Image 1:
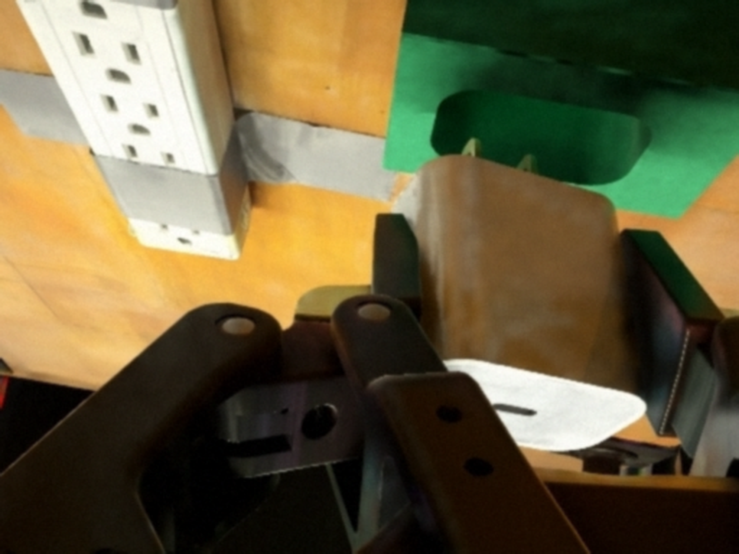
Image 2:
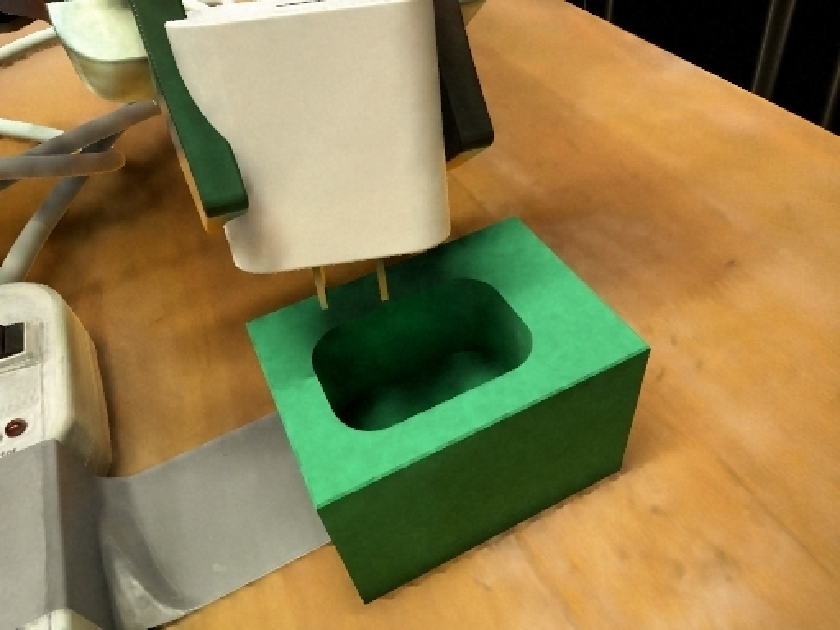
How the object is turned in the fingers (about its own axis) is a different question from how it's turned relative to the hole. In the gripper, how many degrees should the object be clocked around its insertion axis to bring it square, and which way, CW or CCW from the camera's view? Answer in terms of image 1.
18° CCW
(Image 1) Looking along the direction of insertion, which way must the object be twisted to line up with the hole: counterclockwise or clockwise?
counterclockwise
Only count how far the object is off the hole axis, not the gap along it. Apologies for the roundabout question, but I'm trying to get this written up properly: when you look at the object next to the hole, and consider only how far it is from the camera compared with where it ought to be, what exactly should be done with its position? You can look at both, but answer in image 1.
Move it farther from the camera
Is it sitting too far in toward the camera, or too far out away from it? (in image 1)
Too far in toward the camera
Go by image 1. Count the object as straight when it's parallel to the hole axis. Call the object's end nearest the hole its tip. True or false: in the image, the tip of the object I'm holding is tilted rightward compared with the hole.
False
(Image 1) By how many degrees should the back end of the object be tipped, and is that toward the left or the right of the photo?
8°, toward the left.
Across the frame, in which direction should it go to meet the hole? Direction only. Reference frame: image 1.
right
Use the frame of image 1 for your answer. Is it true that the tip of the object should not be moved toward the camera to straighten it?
No
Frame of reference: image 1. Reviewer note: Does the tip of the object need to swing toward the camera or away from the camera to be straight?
The tip needs to swing 11° toward the camera.
